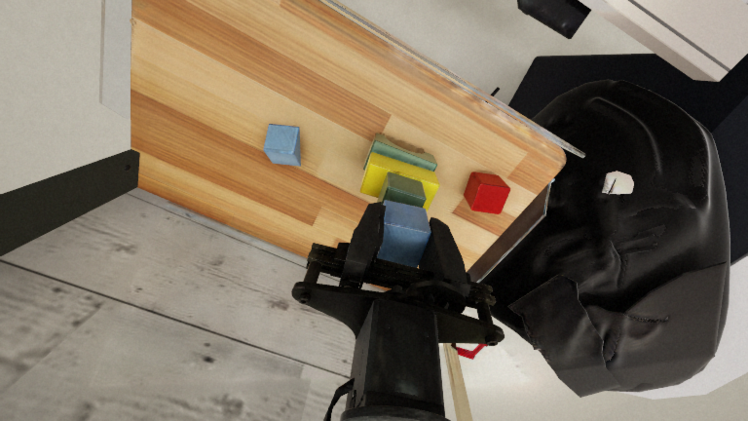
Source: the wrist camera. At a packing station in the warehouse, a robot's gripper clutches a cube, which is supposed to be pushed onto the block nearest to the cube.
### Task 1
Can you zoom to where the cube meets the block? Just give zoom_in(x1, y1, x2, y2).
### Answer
zoom_in(340, 160, 460, 280)
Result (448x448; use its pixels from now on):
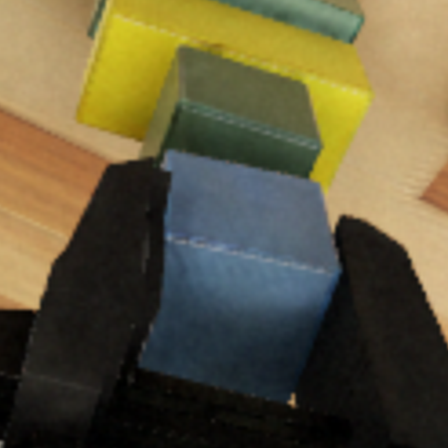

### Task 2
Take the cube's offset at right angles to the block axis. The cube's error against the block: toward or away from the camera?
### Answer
Away

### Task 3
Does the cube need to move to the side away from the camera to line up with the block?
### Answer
No

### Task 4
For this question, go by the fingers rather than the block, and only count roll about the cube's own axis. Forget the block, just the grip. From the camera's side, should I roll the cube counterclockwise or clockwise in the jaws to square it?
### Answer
clockwise

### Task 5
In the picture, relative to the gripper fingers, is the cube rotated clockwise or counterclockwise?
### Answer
It's rotated counterclockwise.

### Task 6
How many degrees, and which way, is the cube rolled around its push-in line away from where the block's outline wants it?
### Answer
5° counterclockwise.

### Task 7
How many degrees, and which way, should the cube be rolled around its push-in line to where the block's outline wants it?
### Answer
5° clockwise.

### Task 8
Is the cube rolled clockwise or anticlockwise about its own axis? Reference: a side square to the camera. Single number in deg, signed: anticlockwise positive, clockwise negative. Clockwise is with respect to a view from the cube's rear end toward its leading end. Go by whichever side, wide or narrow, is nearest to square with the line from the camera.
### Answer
-18
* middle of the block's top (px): (225, 187)
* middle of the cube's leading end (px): (224, 229)
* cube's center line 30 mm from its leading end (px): (229, 324)
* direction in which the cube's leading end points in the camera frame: [0.06, -0.48, 0.88]
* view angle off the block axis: 29 deg
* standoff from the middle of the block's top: 8 mm
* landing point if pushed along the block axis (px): (222, 206)
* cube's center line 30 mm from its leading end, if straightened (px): (230, 326)
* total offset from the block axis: 4 mm
